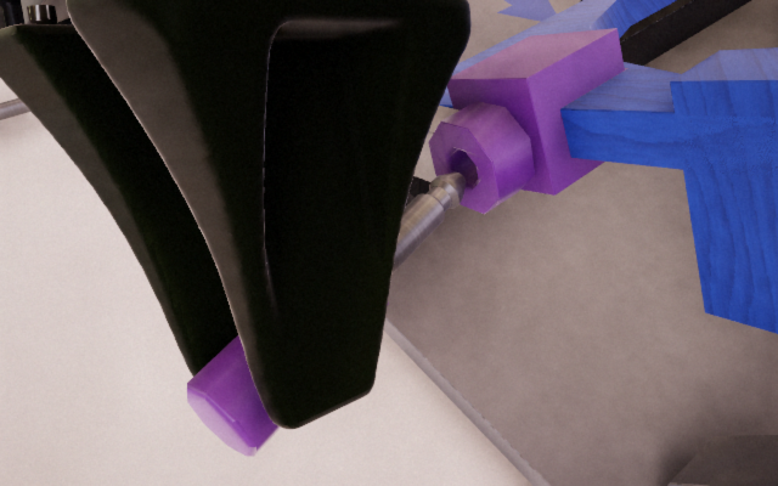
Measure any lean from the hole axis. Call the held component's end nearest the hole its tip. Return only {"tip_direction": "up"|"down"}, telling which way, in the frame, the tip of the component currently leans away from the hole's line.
{"tip_direction": "up"}
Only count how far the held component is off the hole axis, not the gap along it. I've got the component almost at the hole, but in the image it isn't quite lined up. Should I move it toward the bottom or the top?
top
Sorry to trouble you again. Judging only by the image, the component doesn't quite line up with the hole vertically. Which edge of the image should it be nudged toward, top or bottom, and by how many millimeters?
Top, 2 mm
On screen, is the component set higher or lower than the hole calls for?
lower
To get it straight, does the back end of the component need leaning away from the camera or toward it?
Away from the camera
